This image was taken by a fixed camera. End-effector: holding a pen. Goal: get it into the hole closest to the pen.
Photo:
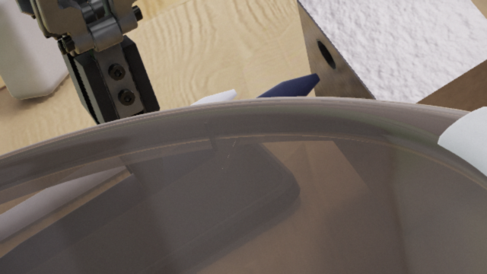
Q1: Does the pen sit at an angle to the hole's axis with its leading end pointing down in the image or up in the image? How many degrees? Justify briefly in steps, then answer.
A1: Leading end at (317, 76)
10 mm back along its center line: (295, 90)
If it were straight, that would be at (294, 90)
The difference has a component of 0.2 px down in the image
At about 2.71 px/mm, that's 0.2 / 2.71 = 0.1 mm
Its rear end leans asin(0.1 / 10) = 1° that way, so its leading end points up in the image
Answer: up, 1 degree
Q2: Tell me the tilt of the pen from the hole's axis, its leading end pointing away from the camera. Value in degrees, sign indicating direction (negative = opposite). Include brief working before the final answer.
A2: Leading end at (317, 76)
10 mm back along its center line: (295, 90)
If it were straight, that would be at (294, 90)
The difference has a component of 0.0 px away from the camera
At about 0.51 px/mm, that's 0.0 / 0.51 = 0.0 mm
Its rear end leans asin(0.0 / 10) = 0° that way
Answer: 0
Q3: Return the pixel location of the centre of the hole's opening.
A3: (326, 55)
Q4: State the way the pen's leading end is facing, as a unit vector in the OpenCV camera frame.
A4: [0.84, -0.52, 0.15]
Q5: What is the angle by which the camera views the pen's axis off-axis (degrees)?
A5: 78 degrees
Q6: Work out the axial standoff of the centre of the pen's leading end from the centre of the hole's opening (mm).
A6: 6.7 mm
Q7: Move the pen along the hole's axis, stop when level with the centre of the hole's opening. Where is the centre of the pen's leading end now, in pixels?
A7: (332, 67)
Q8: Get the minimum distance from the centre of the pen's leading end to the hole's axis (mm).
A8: 5.5 mm
